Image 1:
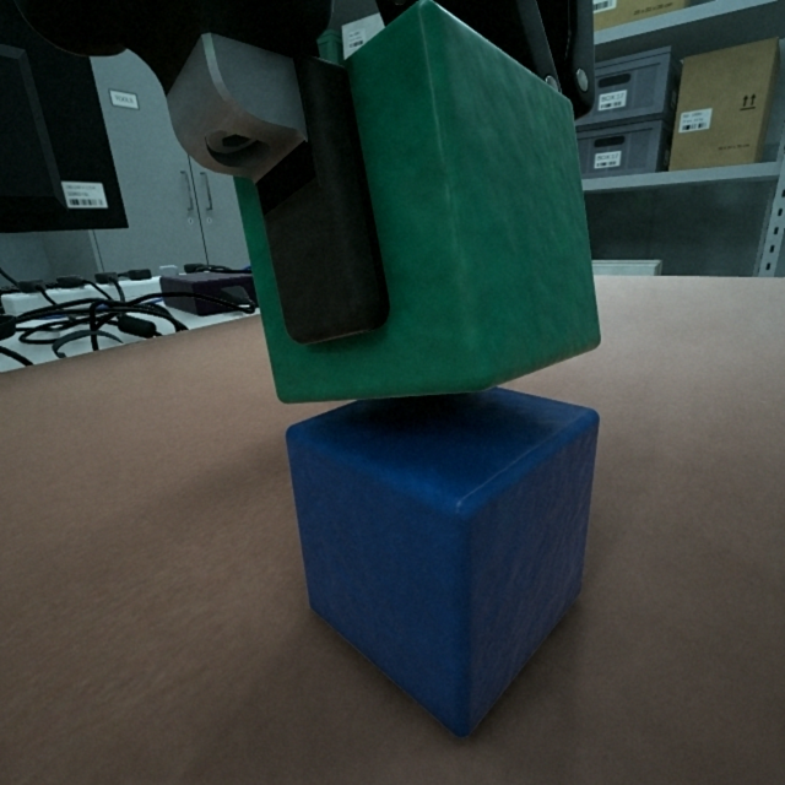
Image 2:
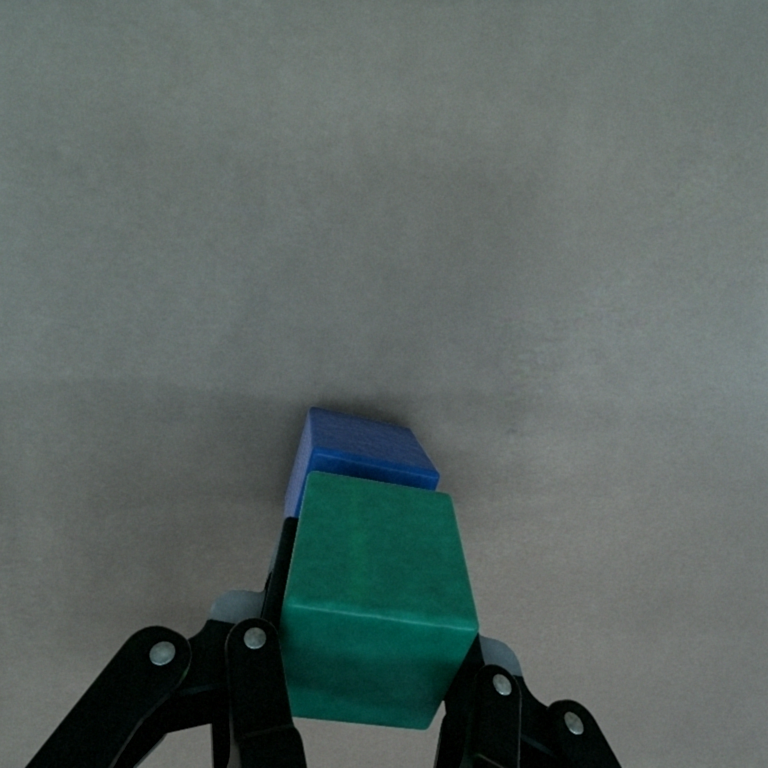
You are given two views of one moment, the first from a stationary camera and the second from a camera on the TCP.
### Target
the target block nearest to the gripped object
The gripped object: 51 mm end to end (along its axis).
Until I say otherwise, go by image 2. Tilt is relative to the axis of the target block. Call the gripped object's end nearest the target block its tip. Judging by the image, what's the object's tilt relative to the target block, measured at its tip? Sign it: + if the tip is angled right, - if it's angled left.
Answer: 11°

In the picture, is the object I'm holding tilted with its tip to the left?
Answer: No

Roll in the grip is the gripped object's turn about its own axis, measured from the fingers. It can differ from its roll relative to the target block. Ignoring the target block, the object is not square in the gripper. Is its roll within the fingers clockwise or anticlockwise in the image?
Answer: Anticlockwise

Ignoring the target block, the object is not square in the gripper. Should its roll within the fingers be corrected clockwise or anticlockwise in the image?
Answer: Clockwise

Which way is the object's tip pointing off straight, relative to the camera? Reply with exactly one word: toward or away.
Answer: toward

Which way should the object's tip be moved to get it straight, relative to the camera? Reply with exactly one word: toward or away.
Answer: away

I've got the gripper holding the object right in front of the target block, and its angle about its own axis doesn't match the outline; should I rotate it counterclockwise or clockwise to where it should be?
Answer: Rotate it 5° clockwise.
